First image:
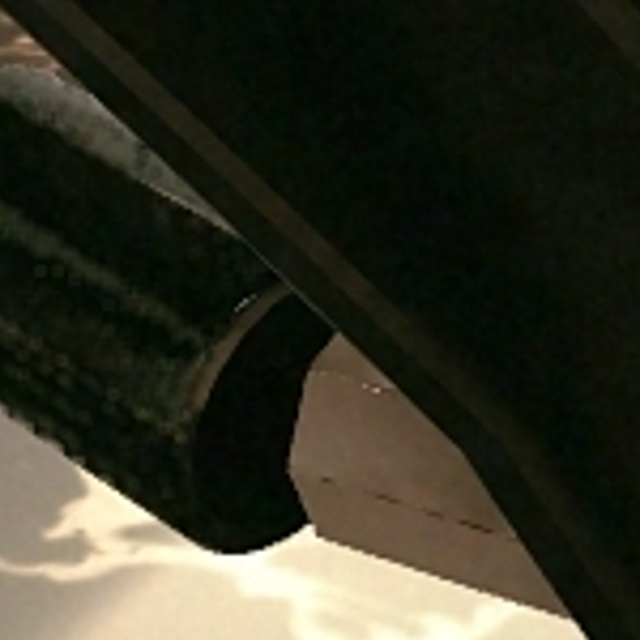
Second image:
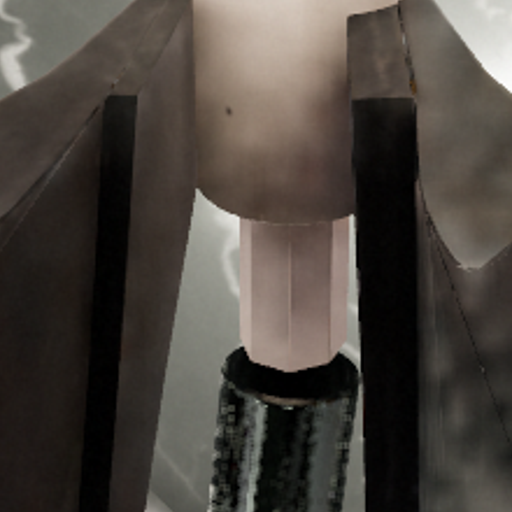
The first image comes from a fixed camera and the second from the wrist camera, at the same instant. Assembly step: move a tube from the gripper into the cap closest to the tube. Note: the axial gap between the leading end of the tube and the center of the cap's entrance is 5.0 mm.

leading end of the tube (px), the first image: (372, 419)
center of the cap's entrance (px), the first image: (294, 405)
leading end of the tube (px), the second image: (293, 337)
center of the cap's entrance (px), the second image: (291, 370)
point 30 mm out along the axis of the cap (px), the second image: (318, 138)
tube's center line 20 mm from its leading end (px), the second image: (294, 194)
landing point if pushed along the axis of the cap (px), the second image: (289, 376)
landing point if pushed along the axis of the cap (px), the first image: (300, 376)

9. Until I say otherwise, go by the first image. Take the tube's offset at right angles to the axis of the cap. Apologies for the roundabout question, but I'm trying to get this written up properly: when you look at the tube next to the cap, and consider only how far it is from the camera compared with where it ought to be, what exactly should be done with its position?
Move it farther from the camera

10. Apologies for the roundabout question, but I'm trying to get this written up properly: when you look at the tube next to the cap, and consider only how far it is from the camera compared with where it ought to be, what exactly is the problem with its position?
It's too close to the camera
